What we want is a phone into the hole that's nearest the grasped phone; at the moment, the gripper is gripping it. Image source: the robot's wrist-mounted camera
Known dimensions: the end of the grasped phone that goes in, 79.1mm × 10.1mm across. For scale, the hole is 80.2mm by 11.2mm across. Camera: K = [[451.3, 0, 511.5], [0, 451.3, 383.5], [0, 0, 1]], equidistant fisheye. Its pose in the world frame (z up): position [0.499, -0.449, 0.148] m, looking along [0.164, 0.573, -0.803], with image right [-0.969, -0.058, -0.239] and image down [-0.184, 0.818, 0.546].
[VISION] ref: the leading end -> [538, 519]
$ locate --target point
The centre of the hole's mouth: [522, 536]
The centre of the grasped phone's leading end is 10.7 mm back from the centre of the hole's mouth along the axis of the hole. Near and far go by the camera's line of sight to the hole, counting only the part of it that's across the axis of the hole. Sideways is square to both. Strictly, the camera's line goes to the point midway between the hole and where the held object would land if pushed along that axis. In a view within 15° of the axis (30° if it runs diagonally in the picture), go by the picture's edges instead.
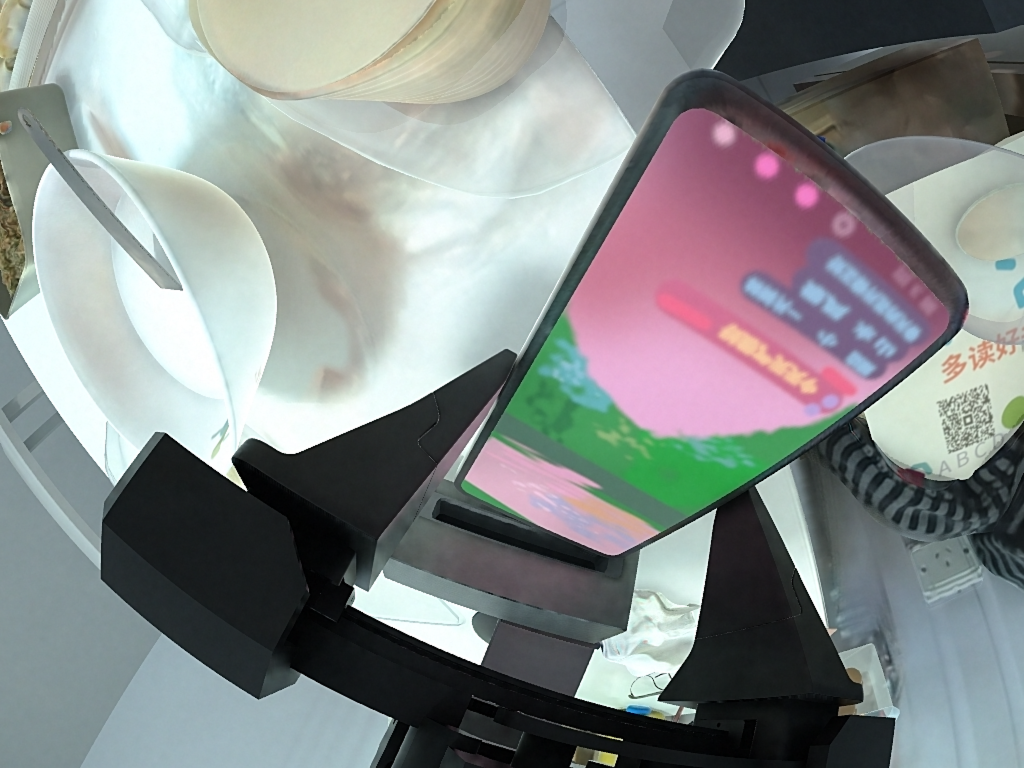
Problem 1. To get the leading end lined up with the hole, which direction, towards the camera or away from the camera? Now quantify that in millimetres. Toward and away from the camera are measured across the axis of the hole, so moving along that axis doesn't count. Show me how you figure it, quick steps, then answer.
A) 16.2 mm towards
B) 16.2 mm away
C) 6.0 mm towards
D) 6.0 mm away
Leading end at [538, 519], hole at [522, 536]
Gap along the axis ≈ 10.7 mm
Pushed straight in, it lands at [532, 528]
Its miss has a component of 12.5 px away from the camera
Scale that way ≈ 2.08 px/mm
Offset = 12.5 / 2.08 = 6.0 mm
Answer: C
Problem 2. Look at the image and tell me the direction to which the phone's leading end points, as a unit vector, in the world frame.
[0.33, 0.91, -0.23]
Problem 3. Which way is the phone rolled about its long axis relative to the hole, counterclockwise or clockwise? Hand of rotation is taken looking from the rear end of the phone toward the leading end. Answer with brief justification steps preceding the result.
Across its leading end, its midline runs from [461, 483] to [610, 550]
Matched to the hole, that would run from [459, 486] to [611, 546]
So it's rolled about 3° clockwise
Answer: clockwise
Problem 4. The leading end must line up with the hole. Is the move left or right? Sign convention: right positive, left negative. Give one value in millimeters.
-2.1
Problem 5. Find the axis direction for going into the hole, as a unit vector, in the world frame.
[0.18, 0.96, -0.23]
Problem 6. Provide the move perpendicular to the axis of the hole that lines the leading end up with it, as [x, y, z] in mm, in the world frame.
[3.5, 0.6, 5.3]
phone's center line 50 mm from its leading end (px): [593, 470]
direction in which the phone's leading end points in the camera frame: [-0.32, 0.56, 0.77]
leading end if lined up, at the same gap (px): [527, 527]
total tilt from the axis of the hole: 9 degrees
